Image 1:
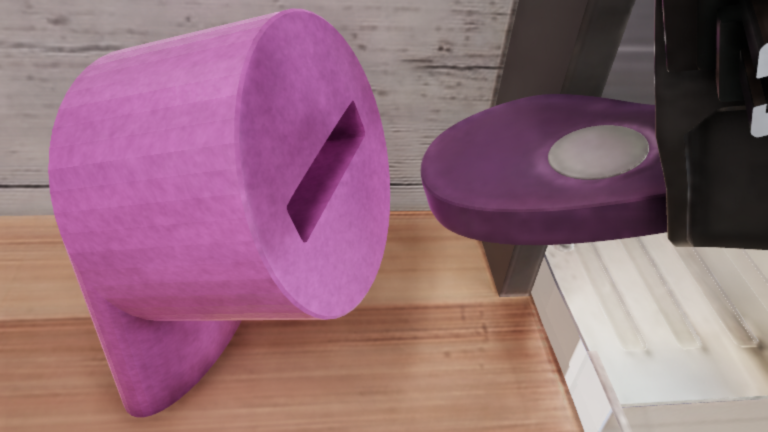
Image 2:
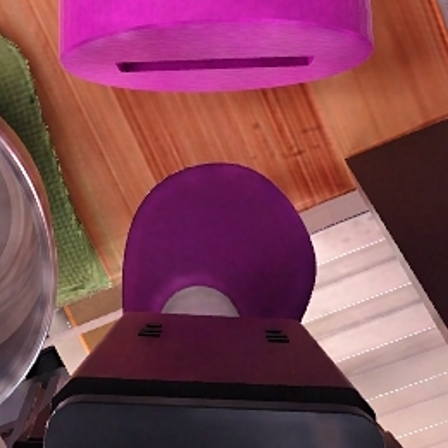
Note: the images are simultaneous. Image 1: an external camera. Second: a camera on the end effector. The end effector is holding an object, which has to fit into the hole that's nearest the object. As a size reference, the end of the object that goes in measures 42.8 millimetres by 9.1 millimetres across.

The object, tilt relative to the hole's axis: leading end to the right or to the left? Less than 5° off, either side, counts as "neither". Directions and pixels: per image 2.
neither
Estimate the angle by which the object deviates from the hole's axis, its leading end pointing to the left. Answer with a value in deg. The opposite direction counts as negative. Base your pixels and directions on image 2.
-2
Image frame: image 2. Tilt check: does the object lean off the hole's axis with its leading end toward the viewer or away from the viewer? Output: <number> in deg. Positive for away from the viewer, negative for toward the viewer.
0
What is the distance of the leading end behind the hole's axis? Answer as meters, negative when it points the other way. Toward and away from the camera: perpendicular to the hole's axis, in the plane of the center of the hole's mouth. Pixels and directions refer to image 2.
0.0045
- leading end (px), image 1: (427, 170)
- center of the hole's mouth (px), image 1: (330, 165)
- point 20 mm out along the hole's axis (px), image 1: (412, 155)
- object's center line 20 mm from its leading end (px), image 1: (518, 163)
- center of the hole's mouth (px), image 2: (214, 64)
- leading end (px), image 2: (217, 162)
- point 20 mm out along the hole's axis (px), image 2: (217, 151)
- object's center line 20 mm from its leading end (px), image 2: (218, 251)
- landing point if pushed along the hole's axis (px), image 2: (214, 68)
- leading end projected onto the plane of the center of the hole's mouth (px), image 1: (337, 180)
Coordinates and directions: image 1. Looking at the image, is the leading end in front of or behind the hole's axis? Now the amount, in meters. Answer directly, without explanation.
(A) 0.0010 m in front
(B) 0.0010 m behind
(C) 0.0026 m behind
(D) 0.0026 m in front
C
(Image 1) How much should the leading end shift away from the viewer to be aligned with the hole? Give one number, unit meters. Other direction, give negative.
-0.0026
